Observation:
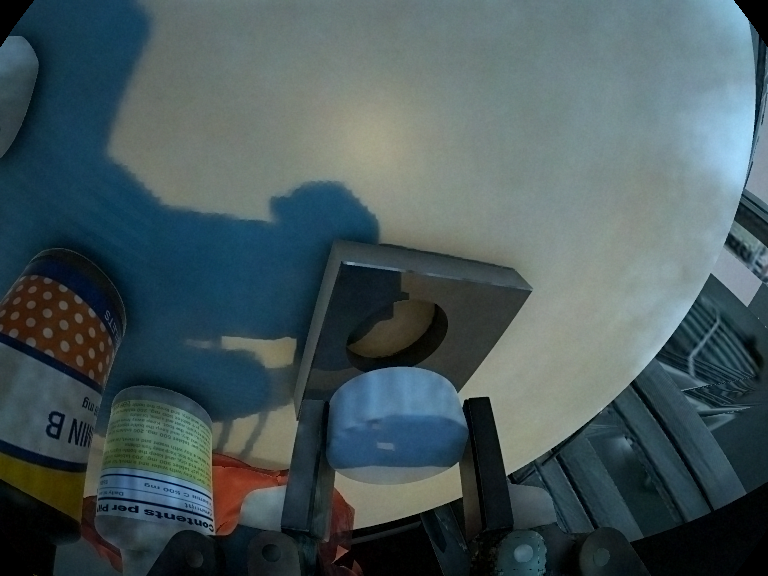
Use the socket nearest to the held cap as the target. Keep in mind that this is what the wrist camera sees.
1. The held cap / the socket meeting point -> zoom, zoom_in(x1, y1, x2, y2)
zoom_in(210, 230, 480, 500)
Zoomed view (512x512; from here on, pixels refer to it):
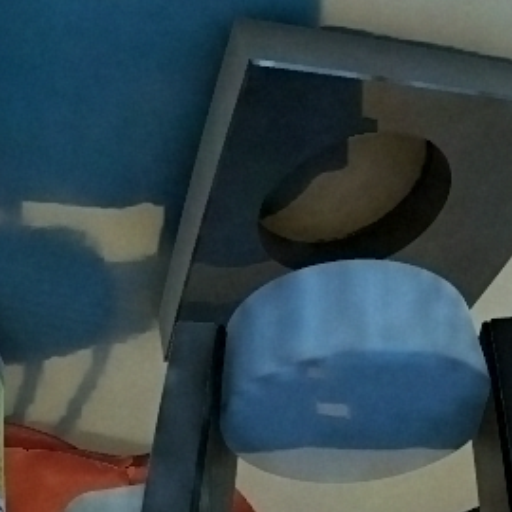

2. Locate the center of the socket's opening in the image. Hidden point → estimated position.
(358, 210)

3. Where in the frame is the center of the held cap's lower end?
(349, 346)

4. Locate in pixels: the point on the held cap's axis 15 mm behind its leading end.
(359, 426)

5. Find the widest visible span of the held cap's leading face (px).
248 px

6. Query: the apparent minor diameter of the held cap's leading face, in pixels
147 px

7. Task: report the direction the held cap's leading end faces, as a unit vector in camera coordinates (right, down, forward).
[-0.08, -0.50, 0.86]

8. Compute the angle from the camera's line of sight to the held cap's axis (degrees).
53°

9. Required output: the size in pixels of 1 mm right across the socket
5.0

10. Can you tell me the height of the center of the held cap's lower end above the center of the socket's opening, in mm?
30.5 mm

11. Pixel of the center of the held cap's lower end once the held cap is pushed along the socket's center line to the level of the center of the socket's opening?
(300, 209)

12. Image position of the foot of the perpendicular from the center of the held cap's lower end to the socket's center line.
(414, 338)

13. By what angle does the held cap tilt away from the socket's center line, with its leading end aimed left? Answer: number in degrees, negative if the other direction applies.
-9

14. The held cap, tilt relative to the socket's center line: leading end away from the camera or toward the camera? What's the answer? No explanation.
away

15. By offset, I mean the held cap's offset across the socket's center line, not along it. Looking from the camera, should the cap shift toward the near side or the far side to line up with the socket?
Far side

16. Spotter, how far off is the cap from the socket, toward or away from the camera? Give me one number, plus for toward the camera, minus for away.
+6.7 mm
